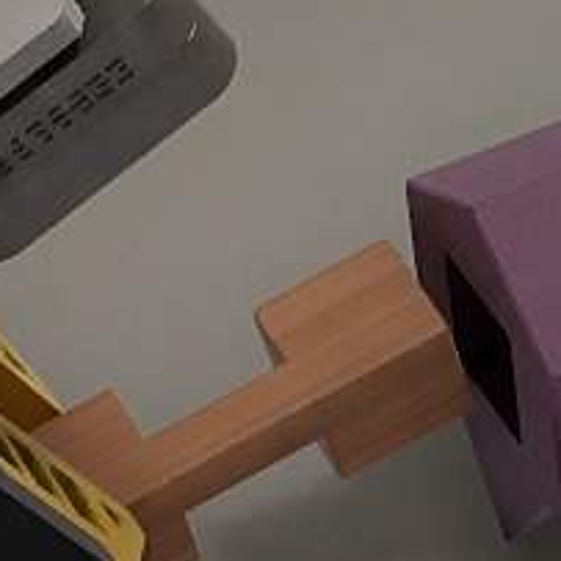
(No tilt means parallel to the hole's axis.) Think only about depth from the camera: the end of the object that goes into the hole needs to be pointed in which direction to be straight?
Away from the camera

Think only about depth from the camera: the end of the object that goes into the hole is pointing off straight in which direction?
Toward the camera

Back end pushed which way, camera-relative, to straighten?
Toward the camera.

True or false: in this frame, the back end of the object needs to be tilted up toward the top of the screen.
True

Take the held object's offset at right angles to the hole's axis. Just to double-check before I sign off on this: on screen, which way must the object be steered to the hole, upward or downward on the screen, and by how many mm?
Downward, 5.7 mm

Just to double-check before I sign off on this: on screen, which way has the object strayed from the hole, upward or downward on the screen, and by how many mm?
Upward, 5.7 mm

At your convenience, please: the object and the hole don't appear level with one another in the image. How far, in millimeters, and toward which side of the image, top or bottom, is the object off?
Toward the top, 5.7 mm
